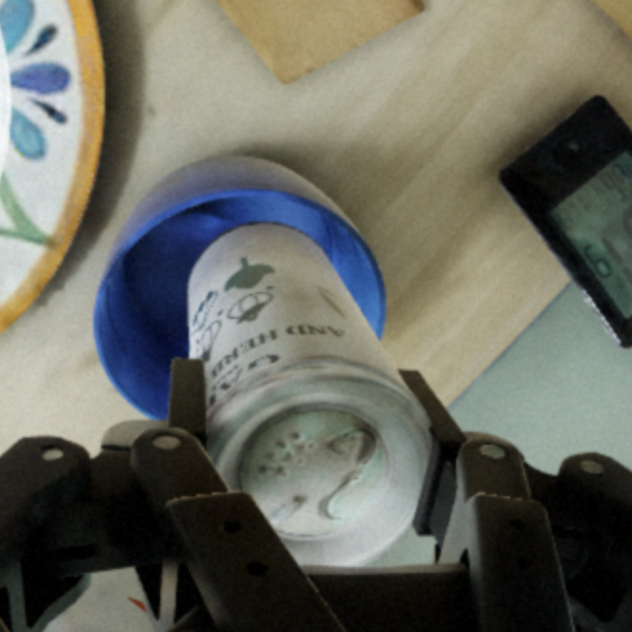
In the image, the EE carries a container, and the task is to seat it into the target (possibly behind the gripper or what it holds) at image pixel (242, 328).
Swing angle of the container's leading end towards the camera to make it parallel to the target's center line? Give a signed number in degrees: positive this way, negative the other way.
11
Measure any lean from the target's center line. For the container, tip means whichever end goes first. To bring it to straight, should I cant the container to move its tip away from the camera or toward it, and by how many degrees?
Tip toward the camera, 11°
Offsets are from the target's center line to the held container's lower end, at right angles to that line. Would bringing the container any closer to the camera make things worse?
Yes
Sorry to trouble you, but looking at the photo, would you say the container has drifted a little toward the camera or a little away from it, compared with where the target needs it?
toward
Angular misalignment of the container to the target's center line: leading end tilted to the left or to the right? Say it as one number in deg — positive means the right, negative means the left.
0
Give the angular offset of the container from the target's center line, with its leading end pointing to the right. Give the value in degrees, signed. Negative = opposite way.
0
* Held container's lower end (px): (263, 294)
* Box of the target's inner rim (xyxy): [100, 196, 379, 435]
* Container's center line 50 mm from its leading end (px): (280, 359)
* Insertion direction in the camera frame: [-0.06, -0.53, 0.84]
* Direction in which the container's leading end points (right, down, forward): [-0.01, -0.37, 0.93]
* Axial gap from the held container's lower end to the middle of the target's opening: 16 mm
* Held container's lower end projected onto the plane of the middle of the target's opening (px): (256, 271)
